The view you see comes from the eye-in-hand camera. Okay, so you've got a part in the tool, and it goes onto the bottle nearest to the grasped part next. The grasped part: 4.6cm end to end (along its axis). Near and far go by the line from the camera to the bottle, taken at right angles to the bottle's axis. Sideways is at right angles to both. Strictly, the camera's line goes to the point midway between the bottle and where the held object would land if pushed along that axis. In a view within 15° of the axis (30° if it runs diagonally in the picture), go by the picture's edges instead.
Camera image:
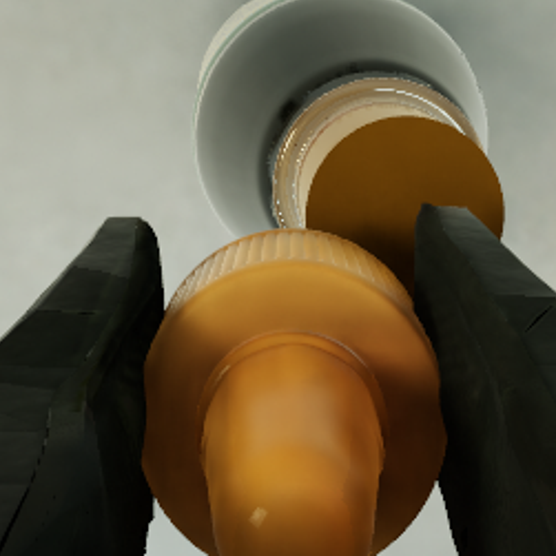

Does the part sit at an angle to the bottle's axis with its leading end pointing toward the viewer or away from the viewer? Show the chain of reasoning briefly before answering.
If it were straight, the part would be seen about 21° from end-on
It's seen about 15° from end-on
Its rear end leans 21 - 15 = 6° toward the viewer, so its leading end points away from the viewer
Answer: Away

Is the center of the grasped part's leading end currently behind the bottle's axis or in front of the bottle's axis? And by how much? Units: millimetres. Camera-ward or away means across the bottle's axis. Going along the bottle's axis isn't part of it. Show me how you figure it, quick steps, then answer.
Leading end at (290, 366), bottle at (405, 215)
Gap along the axis ≈ 13.3 mm
Pushed straight on, it lands at (283, 327)
Its miss has a component of 50.3 px away from the viewer
Scale that way ≈ 7.86 px/mm
Offset = 50.3 / 7.86 = 6.4 mm
Answer: Behind, 6.4 mm

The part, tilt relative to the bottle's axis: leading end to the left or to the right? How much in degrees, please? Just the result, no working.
Right, 1 deg

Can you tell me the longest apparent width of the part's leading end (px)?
280 px

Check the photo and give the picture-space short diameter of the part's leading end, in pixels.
274 px

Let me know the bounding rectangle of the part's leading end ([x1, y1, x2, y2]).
[153, 227, 428, 507]

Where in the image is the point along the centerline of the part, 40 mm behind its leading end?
(293, 514)

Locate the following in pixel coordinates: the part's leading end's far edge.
(347, 495)

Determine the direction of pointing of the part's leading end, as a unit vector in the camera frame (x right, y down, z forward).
[0.00, 0.05, 1.00]

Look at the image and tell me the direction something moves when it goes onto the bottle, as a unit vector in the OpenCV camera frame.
[-0.07, -0.04, 1.00]
